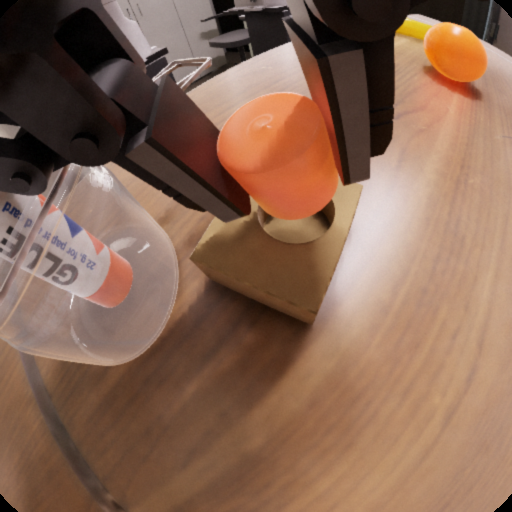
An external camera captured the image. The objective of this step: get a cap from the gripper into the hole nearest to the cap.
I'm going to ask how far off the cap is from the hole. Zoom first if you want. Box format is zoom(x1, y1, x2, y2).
zoom(170, 80, 430, 340)
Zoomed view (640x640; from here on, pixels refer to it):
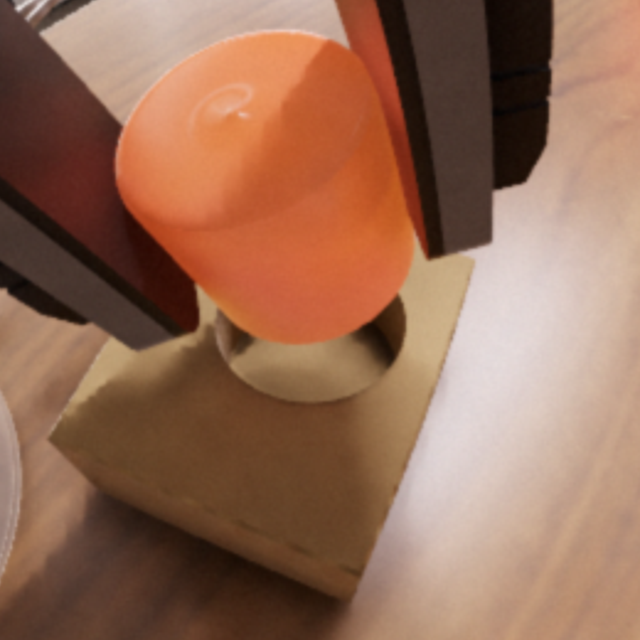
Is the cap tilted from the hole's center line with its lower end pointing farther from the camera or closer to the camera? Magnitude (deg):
Farther, 10 degrees
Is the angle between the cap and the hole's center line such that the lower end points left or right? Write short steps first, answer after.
Lower end at (307, 245)
20 mm back along its center line: (252, 145)
If it were straight, that would be at (297, 116)
The difference has a component of 46.9 px left
At about 10.03 px/mm, that's 46.9 / 10.03 = 4.7 mm
Its top leans asin(4.7 / 20) = 14° that way, so its lower end points right
Answer: Right
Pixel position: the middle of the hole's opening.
(310, 316)
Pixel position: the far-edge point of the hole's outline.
(306, 246)
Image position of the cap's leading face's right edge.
(414, 228)
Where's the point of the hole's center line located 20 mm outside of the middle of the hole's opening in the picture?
(304, 220)
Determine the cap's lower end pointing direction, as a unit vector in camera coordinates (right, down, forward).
[0.40, 0.24, 0.89]
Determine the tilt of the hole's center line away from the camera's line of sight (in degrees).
36 degrees
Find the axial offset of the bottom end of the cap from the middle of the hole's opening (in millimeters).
15.1 mm
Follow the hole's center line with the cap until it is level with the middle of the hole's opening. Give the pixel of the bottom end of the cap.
(311, 315)
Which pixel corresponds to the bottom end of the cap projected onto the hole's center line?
(306, 247)
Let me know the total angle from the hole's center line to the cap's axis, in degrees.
17 degrees
